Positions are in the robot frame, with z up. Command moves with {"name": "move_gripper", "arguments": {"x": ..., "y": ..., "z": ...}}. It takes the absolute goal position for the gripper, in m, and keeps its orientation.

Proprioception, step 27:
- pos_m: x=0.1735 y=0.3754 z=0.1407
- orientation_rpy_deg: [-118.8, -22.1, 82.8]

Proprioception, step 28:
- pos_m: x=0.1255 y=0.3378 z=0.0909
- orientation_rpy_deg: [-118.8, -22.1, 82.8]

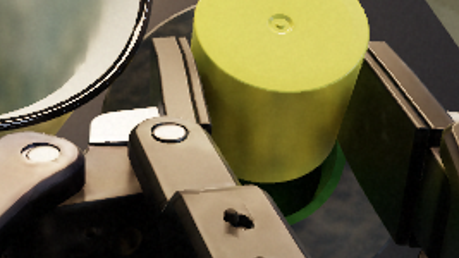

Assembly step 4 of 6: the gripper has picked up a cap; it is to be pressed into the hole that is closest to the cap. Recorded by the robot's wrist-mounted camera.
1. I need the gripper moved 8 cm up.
{"name": "move_gripper", "arguments": {"x": 0.1255, "y": 0.3378, "z": 0.1709}}
